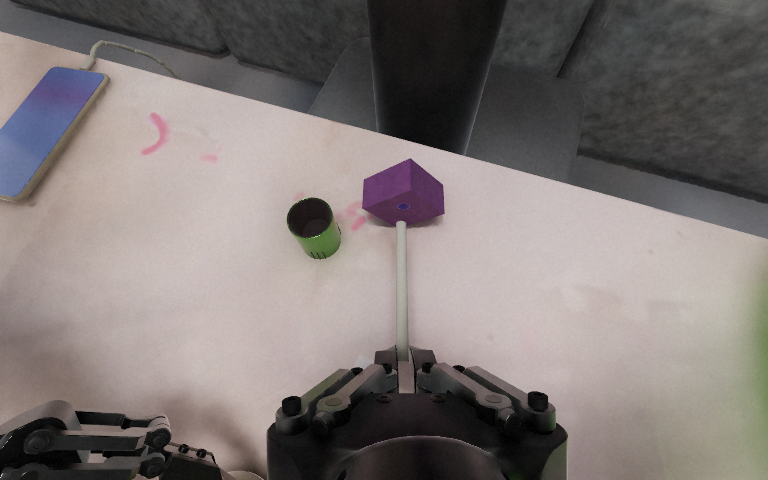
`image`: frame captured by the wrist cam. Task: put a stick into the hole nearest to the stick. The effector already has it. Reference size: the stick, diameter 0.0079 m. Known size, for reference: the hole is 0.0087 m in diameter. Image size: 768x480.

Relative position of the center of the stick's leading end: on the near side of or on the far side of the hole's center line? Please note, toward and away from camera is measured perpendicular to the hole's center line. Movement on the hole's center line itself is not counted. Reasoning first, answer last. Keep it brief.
Leading end at (401, 223), hole at (403, 206)
Gap along the axis ≈ 12.9 mm
Pushed straight in, it lands at (401, 208)
Its miss has a component of 2.0 px to the far side
Scale that way ≈ 0.62 px/mm
Offset = 2.0 / 0.62 = 3.2 mm
So: far side

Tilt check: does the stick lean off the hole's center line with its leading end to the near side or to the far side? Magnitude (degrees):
9° to the far side
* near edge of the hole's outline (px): (403, 203)
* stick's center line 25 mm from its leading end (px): (401, 251)
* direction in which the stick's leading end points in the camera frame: [0.02, -0.84, 0.54]
